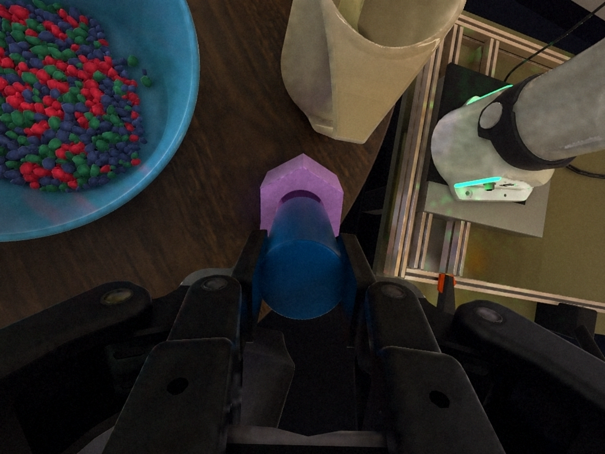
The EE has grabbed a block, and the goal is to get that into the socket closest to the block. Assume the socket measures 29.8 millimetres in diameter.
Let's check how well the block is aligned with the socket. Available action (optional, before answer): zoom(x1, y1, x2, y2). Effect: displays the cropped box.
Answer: zoom(160, 100, 400, 340)
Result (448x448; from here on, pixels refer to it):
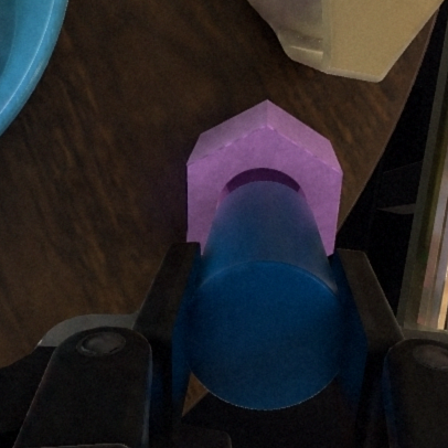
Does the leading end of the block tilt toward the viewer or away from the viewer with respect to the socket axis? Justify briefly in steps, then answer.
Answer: If it were straight, the block would be seen about 25° from end-on
It's seen about 18° from end-on
Its tail end leans 25 - 18 = 7° toward the viewer, so its leading end points away from the viewer
Final answer: away
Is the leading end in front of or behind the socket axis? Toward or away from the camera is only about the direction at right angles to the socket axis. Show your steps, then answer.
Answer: Leading end at (264, 231), socket at (262, 211)
Gap along the axis ≈ 23.4 mm
Pushed straight in, it lands at (264, 200)
Its miss has a component of 11.1 px toward the viewer
Scale that way ≈ 2.87 px/mm
Offset = 11.1 / 2.87 = 3.9 mm
Final answer: in front
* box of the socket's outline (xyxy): [216, 167, 308, 252]
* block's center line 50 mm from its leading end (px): (264, 314)
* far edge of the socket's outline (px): (261, 252)
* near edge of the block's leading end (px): (265, 180)
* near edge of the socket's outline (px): (263, 167)
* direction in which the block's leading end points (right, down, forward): [-0.01, -0.33, 0.94]
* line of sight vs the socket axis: 23°
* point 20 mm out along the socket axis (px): (261, 238)
